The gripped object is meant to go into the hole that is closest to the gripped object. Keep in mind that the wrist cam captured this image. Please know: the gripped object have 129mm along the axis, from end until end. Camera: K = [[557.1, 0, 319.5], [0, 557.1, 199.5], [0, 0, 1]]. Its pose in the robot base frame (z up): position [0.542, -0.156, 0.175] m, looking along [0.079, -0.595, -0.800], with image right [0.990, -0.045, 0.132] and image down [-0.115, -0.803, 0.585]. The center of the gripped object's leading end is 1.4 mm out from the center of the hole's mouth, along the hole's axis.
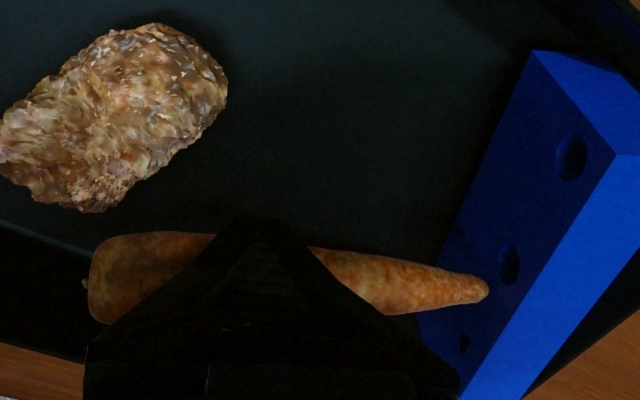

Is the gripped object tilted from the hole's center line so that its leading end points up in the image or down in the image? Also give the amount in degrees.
Down, 1°

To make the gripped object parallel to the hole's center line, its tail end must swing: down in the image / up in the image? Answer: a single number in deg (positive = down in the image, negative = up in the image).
1

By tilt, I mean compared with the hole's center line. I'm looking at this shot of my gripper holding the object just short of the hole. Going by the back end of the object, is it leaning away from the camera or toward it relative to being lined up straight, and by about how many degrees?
Toward the camera, 6°

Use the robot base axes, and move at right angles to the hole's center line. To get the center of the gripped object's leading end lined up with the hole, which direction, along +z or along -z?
+z

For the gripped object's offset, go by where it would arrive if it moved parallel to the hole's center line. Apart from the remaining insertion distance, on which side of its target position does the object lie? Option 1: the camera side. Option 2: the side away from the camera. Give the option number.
2

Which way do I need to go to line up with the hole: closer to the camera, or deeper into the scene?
Closer to the camera.

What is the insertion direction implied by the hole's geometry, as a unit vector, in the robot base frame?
[0.98, -0.20, 0.00]

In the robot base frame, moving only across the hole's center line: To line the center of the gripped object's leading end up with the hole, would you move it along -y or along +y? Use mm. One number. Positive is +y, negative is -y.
14

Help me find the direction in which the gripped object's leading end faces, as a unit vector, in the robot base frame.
[0.96, -0.27, -0.07]
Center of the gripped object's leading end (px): [487, 289]
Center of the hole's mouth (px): [508, 264]
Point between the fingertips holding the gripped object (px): [248, 258]
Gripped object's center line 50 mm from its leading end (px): [350, 286]
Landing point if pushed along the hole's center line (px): [491, 289]
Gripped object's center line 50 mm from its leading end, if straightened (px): [345, 287]
